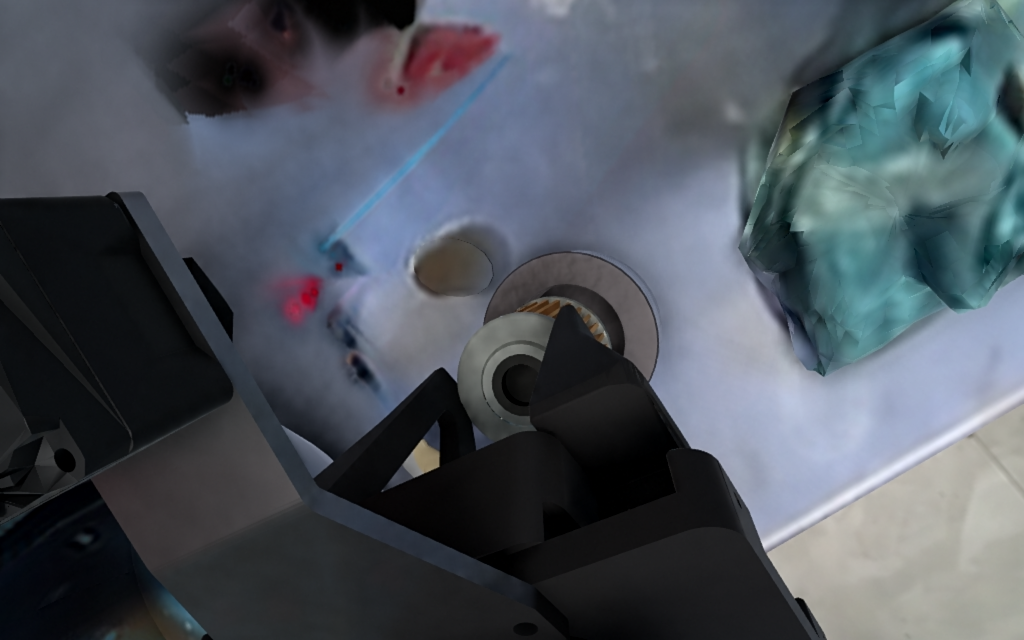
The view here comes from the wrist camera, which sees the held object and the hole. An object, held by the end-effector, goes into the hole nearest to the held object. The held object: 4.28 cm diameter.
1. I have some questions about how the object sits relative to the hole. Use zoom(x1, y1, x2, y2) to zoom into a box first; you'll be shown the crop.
zoom(460, 230, 660, 430)
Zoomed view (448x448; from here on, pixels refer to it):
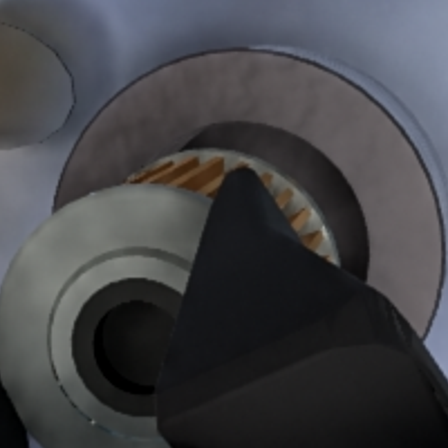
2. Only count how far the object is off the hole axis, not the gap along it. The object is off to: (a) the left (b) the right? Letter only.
a
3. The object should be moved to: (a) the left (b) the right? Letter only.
b
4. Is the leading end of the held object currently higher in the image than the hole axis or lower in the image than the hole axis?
Lower
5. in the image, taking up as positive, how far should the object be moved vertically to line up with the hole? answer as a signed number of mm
+3.5 mm
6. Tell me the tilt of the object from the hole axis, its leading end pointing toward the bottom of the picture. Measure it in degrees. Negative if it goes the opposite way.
-1
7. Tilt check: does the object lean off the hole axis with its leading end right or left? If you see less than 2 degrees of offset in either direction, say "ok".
ok
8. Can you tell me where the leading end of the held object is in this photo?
(211, 275)
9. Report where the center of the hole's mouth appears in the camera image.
(239, 250)
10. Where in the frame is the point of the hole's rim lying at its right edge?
(369, 256)
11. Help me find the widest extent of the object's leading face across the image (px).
256 px
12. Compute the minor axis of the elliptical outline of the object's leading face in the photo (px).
243 px
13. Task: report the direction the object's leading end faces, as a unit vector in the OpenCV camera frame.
[0.26, -0.14, 0.95]
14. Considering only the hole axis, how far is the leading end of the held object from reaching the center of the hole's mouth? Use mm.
Unclear from nearly end-on: about 0 to 9 mm. A side view would settle it.
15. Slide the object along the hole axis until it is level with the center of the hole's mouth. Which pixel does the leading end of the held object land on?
(219, 269)
